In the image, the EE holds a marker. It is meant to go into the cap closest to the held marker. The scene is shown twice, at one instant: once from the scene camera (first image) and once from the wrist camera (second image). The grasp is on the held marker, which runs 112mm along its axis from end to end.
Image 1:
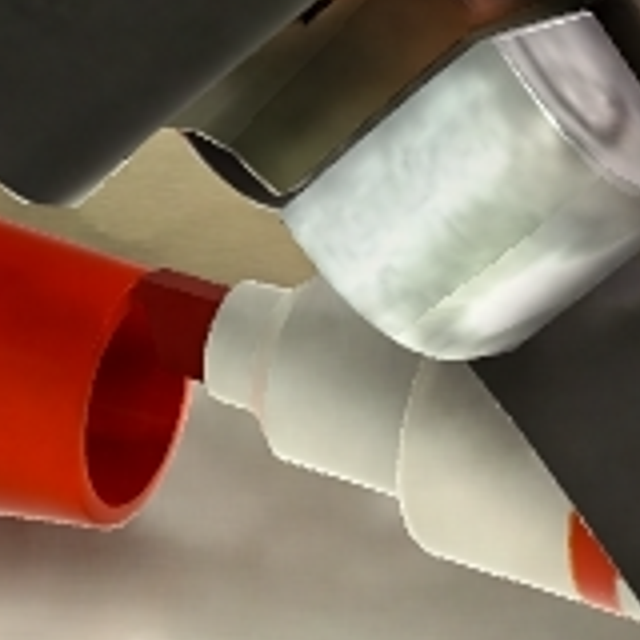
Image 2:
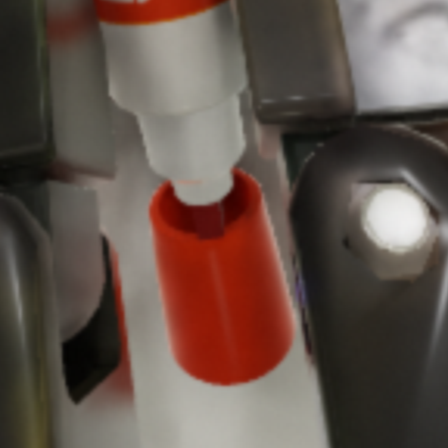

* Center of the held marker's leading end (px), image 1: (145, 297)
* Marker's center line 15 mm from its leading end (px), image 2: (190, 123)
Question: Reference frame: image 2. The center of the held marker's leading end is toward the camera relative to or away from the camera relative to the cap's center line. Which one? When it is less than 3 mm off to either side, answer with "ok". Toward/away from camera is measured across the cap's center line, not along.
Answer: Toward
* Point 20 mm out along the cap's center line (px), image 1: (455, 477)
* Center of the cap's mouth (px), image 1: (135, 401)
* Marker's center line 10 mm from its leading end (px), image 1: (303, 344)
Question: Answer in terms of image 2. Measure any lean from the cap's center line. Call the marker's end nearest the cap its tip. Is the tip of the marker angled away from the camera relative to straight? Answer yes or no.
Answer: no
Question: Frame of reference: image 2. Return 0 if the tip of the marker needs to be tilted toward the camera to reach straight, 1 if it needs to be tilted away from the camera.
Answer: 1
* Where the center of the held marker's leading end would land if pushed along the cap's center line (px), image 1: (139, 296)
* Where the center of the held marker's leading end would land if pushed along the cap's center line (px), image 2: (212, 233)
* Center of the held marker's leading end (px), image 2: (211, 230)
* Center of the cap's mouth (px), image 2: (204, 199)
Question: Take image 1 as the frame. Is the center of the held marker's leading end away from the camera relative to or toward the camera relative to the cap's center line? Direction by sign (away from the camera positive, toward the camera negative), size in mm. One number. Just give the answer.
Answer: -2.7
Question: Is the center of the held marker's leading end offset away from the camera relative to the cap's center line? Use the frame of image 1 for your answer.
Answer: No
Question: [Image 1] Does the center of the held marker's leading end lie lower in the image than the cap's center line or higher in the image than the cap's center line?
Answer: Higher
